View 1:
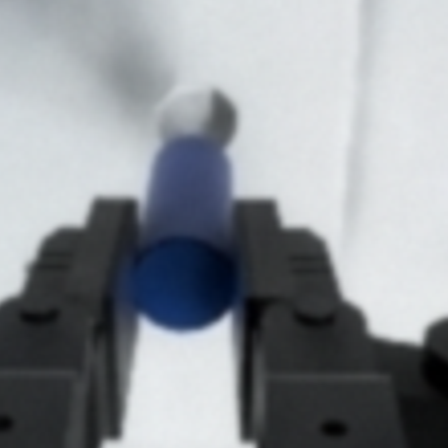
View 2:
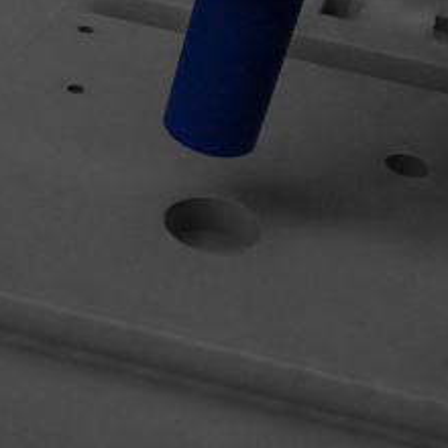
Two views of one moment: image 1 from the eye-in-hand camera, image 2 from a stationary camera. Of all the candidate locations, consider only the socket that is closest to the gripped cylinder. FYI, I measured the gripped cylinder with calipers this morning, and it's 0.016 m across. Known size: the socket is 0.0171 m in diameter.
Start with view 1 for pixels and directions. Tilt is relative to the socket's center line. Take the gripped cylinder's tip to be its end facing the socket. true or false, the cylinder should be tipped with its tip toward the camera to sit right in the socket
true
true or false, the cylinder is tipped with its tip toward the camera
false
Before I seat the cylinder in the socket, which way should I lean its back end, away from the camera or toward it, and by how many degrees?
Away from the camera, by 7 degrees.
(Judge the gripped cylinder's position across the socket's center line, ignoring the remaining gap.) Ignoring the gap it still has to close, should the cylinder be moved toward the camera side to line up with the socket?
Yes
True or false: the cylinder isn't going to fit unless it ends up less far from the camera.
True
